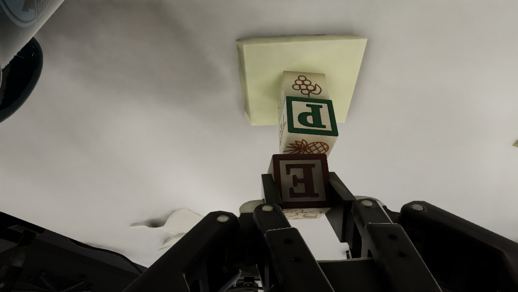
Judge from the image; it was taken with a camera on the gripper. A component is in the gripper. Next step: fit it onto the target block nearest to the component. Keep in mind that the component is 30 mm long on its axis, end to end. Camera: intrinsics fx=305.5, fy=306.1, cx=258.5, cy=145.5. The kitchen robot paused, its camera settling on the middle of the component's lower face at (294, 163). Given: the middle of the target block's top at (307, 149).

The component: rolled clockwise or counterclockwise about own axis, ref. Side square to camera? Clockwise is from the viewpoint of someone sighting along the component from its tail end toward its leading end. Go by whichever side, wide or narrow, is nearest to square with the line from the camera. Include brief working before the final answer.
Across its leading end, its midline runs from (269, 163) to (319, 162)
Square to the camera, that would run from (269, 165) to (320, 161)
So it's rolled about 12° clockwise
=> Clockwise
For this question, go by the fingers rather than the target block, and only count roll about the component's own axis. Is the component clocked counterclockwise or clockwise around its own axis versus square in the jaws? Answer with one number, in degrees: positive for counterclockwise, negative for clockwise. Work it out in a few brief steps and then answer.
Across its leading end, its midline runs from (269, 163) to (319, 162)
Square in the fingers, that would run from (269, 164) to (319, 162)
So it's rolled about 2° clockwise
=> -2
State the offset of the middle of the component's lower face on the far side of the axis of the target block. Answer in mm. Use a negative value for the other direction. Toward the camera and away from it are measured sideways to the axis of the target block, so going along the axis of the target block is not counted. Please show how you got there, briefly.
Leading end at (294, 163), target block at (307, 149)
Gap along the axis ≈ 10.9 mm
Pushed straight on, it lands at (293, 148)
Its miss has a component of 2.1 px towards the camera
Scale that way ≈ 1.0 px/mm
Offset = 2.1 / 1.0 = 2.1 mm
=> -2.1
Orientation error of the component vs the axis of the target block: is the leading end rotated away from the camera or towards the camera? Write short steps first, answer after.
Leading end at (294, 163)
20 mm back along its center line: (298, 197)
If it were straight, that would be at (296, 193)
The difference has a component of 4.4 px away from the camera
At about 0.89 px/mm, that's 4.4 / 0.89 = 4.9 mm
Its tail end leans asin(4.9 / 20) = 14° that way, so its leading end points towards the camera
=> Towards
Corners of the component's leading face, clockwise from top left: (272, 153), (326, 153), (313, 171), (267, 172)
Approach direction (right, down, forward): [0.01, -0.79, 0.62]
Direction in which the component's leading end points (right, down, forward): [-0.04, -0.91, 0.41]
